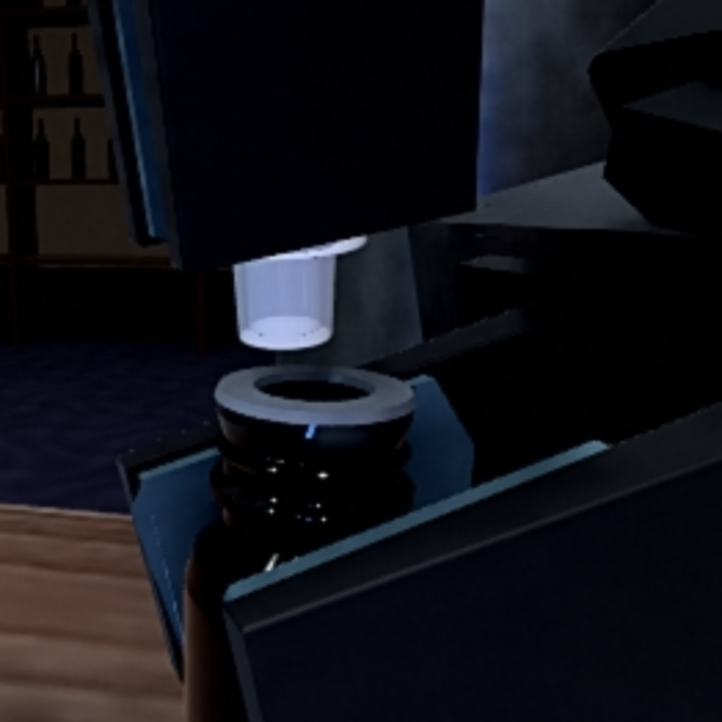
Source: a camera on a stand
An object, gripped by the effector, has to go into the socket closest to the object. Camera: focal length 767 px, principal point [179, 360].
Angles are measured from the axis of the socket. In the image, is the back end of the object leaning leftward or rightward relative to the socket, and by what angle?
Leftward, 3°
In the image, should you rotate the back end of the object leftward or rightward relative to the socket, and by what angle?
Rightward, 3°
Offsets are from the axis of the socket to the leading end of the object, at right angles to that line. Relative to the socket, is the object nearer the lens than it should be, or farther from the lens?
Farther
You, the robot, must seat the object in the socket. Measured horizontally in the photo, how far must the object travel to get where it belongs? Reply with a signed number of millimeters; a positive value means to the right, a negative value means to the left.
+3.0 mm
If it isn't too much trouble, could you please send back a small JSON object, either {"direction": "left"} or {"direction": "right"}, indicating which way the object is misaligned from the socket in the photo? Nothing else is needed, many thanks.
{"direction": "left"}
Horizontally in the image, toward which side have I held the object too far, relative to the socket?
The left.
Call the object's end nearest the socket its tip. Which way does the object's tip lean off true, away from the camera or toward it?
Away
